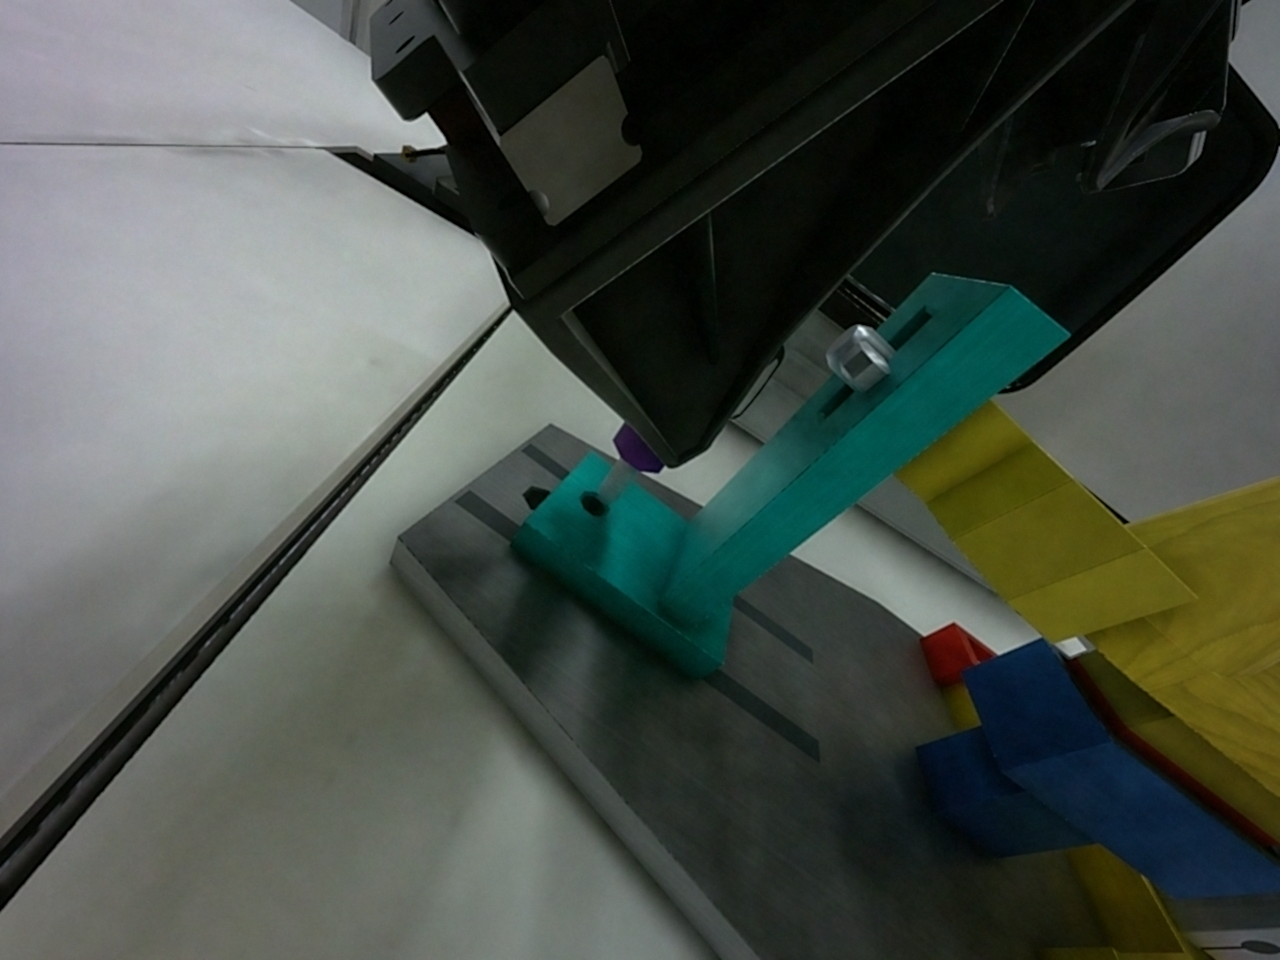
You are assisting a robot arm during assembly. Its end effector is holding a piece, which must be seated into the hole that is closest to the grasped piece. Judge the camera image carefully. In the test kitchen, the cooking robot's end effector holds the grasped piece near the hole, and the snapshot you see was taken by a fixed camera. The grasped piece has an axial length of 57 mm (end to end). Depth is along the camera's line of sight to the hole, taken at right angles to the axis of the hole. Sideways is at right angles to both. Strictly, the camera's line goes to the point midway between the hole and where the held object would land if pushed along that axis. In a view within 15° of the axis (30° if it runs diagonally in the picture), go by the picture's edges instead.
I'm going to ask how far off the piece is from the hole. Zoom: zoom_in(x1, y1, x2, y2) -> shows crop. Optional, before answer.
zoom_in(550, 440, 650, 540)
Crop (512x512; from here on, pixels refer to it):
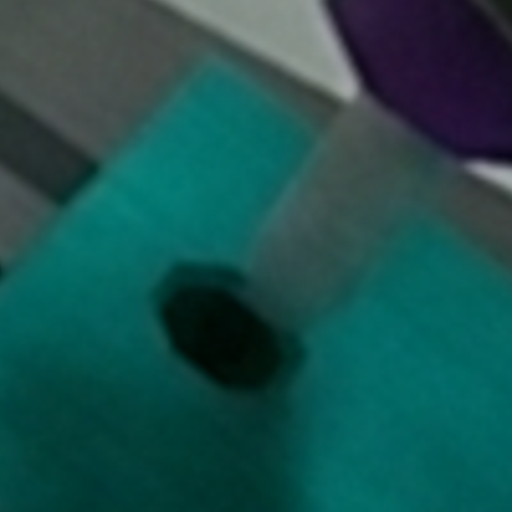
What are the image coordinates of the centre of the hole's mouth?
(230, 326)
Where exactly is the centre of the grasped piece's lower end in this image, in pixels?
(278, 304)
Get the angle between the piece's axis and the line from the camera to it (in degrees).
51 degrees
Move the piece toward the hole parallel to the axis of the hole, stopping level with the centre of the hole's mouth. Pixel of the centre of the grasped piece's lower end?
(252, 339)
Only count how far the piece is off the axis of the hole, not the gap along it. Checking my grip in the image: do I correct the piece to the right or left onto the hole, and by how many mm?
Left, 1.8 mm
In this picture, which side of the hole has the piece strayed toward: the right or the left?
It has strayed toward the right.
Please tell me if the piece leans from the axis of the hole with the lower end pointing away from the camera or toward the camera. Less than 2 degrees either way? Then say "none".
none
